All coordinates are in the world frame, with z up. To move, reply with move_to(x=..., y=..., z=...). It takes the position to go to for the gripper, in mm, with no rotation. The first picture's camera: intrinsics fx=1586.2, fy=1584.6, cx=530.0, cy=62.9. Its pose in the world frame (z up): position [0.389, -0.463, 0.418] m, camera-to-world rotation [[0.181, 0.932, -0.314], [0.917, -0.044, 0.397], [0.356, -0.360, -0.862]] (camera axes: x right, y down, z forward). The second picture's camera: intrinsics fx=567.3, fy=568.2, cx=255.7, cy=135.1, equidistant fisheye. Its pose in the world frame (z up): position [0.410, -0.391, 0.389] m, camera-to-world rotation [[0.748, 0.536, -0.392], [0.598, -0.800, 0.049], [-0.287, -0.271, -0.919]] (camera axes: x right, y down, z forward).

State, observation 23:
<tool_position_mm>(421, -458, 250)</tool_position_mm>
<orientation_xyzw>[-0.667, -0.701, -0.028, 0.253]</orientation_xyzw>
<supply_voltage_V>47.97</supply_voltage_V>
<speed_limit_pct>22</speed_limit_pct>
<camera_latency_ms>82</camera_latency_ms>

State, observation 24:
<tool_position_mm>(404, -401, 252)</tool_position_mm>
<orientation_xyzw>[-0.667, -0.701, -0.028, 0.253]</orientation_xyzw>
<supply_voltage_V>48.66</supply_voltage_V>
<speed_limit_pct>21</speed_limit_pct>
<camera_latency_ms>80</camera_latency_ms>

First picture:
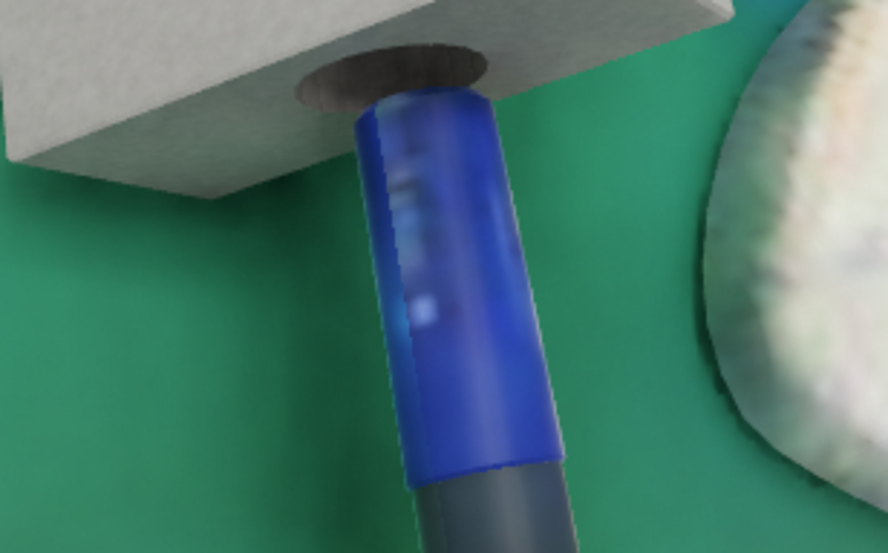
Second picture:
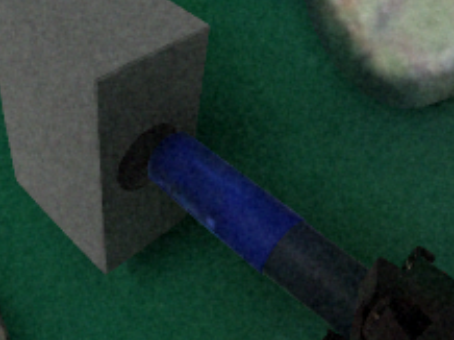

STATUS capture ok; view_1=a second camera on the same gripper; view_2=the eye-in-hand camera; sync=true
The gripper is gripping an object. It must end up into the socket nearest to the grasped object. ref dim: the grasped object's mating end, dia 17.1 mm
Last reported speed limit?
21%

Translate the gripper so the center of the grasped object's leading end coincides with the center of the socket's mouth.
move_to(x=401, y=-405, z=254)

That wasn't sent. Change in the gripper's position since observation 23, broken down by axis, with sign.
(-17, 57, 2)

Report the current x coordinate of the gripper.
404
